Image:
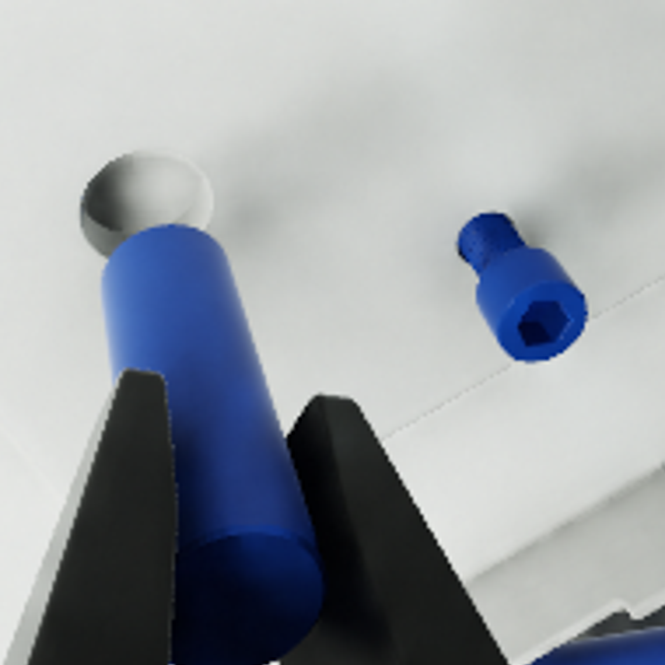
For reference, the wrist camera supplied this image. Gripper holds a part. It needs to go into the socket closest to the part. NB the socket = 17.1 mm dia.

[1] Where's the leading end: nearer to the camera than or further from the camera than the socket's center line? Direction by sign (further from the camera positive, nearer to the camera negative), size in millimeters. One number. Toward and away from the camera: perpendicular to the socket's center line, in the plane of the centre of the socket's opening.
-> 2.4
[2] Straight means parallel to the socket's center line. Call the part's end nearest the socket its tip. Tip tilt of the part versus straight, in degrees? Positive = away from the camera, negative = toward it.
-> +3°
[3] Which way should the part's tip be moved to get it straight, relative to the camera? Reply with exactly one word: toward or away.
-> toward
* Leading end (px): (165, 280)
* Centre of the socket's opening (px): (146, 209)
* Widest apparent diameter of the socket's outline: 133 px
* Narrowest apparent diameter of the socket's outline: 111 px
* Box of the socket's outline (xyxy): [80, 150, 211, 265]
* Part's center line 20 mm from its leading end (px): (189, 386)
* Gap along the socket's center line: 12.3 mm
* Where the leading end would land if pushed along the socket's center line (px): (152, 224)
